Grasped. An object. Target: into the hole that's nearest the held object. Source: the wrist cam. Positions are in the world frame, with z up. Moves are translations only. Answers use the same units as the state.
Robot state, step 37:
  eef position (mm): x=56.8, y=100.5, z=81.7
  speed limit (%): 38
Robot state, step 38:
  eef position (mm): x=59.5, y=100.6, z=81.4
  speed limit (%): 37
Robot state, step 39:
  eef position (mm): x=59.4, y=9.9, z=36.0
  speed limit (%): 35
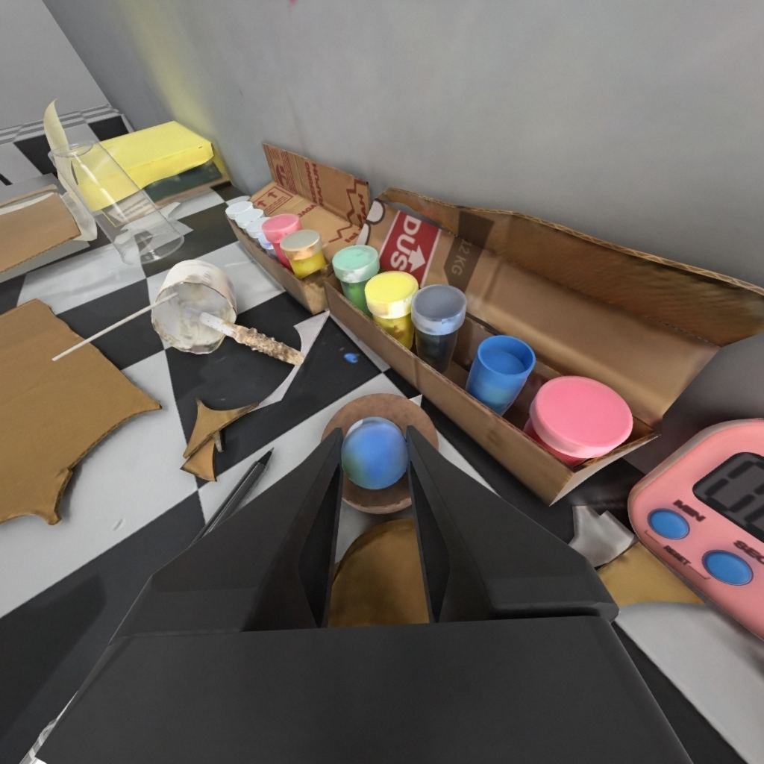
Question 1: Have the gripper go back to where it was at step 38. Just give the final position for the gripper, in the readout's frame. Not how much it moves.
x=59.5, y=100.6, z=81.4
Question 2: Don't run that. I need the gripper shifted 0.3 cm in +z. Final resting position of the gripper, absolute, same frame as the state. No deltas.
x=59.4, y=9.9, z=39.0
